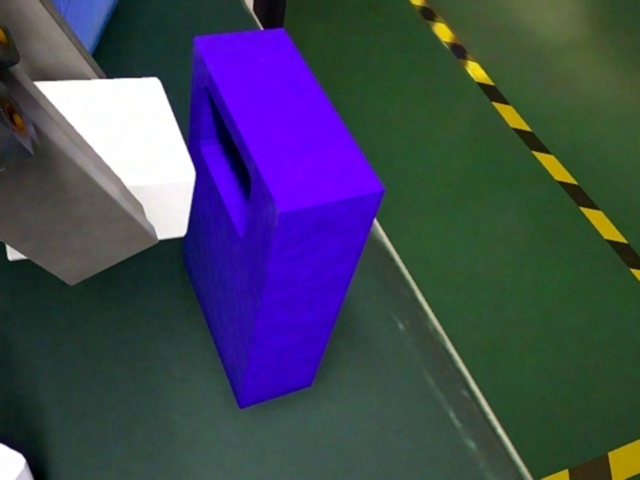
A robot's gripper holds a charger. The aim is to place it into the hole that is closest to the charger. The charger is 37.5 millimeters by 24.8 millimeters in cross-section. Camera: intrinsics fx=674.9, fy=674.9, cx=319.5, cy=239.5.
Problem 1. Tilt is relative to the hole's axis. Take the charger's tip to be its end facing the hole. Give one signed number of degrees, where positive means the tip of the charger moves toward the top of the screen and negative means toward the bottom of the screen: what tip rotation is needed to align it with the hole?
4

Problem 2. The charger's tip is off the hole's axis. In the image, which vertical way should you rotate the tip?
Up
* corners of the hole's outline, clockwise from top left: [204, 80], [252, 179], [242, 243], [199, 147]

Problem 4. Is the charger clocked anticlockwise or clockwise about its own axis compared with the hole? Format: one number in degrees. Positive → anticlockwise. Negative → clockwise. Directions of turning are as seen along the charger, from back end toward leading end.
+1
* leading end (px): [172, 156]
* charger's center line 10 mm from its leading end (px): [134, 159]
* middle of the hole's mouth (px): [223, 161]

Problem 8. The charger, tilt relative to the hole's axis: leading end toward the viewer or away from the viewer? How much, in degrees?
away, 2°

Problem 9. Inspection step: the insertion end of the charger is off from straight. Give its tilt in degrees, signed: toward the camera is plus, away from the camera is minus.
-2°

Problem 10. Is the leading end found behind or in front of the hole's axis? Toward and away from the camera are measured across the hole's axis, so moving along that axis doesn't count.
in front

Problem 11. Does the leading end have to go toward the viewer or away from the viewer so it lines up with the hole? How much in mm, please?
away, 2.5 mm
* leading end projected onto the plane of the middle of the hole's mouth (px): [223, 147]
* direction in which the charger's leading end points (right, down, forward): [0.89, -0.14, 0.43]
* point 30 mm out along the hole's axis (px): [112, 181]
